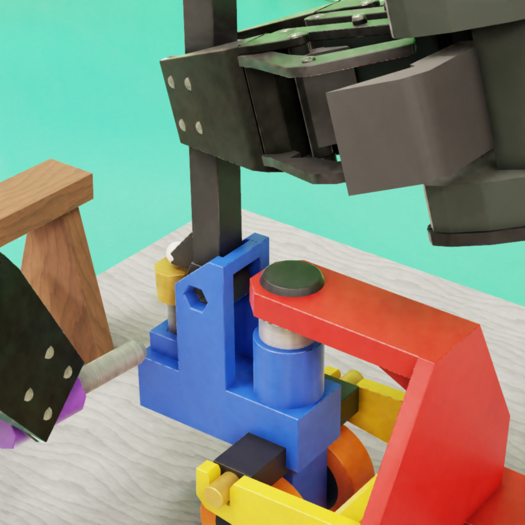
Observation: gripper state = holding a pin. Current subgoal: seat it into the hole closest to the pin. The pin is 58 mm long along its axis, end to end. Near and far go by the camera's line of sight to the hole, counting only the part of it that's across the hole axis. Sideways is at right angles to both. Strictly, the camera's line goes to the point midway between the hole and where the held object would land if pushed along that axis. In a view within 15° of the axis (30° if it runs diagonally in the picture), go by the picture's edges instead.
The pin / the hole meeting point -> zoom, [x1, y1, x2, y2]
[10, 190, 250, 430]
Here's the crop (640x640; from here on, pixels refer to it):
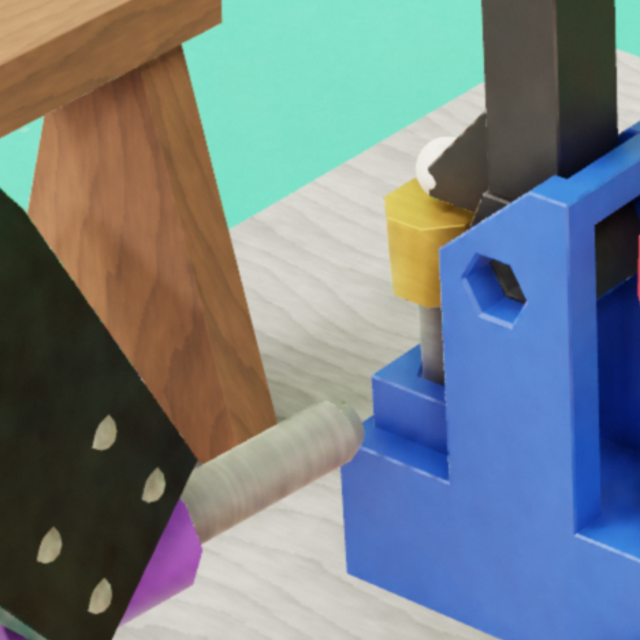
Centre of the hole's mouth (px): [494, 290]
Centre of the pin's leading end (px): [347, 424]
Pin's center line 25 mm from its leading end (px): [192, 509]
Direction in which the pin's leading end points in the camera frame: [0.65, -0.35, 0.67]
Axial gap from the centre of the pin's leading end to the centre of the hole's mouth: 32.2 mm
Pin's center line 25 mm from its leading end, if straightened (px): [205, 520]
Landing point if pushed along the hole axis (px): [514, 310]
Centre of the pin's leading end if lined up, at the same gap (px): [326, 403]

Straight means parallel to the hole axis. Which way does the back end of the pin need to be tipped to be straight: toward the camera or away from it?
The back end needs to be tipped toward the camera.

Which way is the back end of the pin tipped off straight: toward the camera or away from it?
The back end is tipped away from the camera.

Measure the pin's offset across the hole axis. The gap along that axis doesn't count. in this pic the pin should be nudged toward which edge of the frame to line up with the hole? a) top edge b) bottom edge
a

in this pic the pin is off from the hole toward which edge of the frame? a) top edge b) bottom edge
b

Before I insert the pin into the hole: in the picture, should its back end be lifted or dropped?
Dropped

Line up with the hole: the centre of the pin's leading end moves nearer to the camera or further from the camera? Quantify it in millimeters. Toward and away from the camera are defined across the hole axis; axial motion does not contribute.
Further, 1.0 mm

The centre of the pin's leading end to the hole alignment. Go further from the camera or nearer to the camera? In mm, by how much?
Further, 1.0 mm
